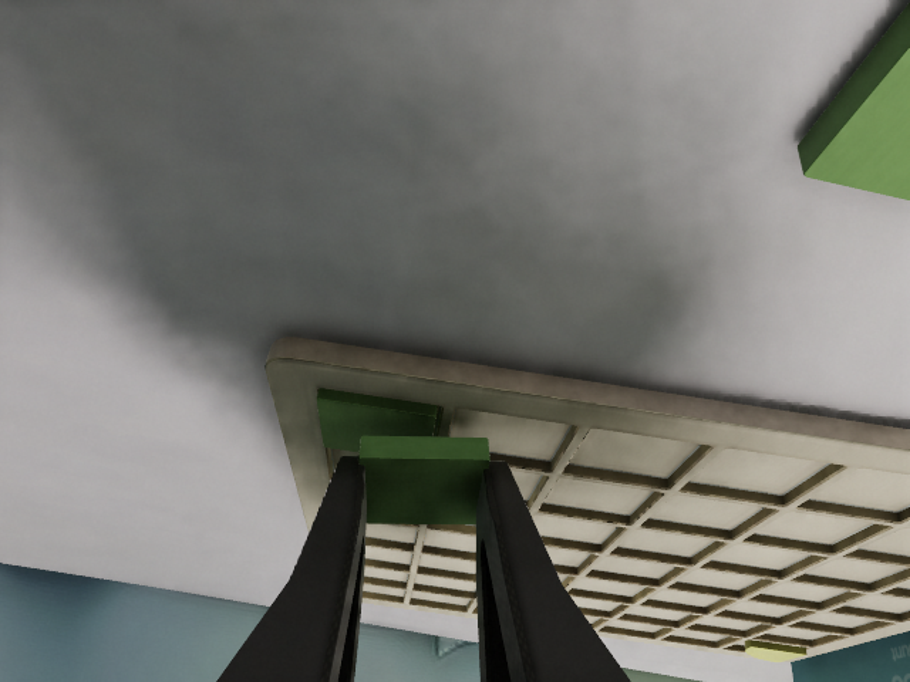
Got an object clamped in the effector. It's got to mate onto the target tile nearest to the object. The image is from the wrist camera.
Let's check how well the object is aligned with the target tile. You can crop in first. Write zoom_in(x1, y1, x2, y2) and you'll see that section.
zoom_in(230, 170, 630, 570)
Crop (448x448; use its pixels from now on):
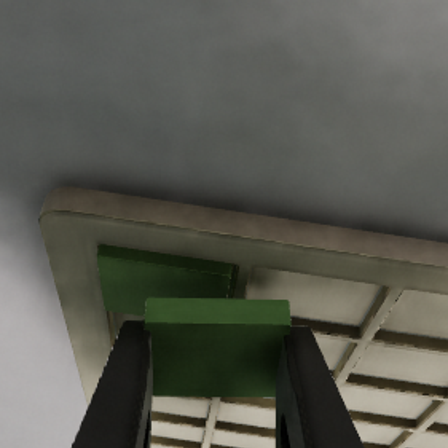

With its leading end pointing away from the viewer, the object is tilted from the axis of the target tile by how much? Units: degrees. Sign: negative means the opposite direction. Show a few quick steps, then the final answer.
If it were straight, the object would be seen about 68° from end-on
It's seen about 57° from end-on
Its rear end leans 68 - 57 = 11° toward the viewer, so its leading end points away from the viewer
So: 11

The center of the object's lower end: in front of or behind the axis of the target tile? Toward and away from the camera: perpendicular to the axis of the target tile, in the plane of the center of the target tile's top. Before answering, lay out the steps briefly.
Leading end at [216, 337], target tile at [163, 295]
Gap along the axis ≈ 9.2 mm
Pushed straight on, it lands at [223, 293]
Its miss has a component of 11.4 px toward the viewer
Scale that way ≈ 2.16 px/mm
Offset = 11.4 / 2.16 = 5.3 mm
So: in front

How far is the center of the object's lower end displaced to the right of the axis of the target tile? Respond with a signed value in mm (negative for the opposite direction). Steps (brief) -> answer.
Leading end at [216, 337], target tile at [163, 295]
Gap along the axis ≈ 9.2 mm
Pushed straight on, it lands at [223, 293]
Its miss has a component of 58.9 px to the right
Scale that way ≈ 5.13 px/mm
Offset = 58.9 / 5.13 = 11.5 mm
So: 11.5

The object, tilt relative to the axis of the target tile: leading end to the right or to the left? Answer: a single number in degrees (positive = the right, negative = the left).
-6

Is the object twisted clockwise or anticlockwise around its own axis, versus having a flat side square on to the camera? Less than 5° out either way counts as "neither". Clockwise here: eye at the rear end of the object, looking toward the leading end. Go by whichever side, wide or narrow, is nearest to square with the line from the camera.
neither

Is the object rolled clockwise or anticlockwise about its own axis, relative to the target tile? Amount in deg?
3° anticlockwise

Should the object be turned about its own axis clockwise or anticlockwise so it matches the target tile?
clockwise

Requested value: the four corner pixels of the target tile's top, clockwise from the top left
[95, 255], [231, 276], [222, 329], [103, 311]

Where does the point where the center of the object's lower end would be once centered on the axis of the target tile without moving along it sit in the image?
[154, 338]
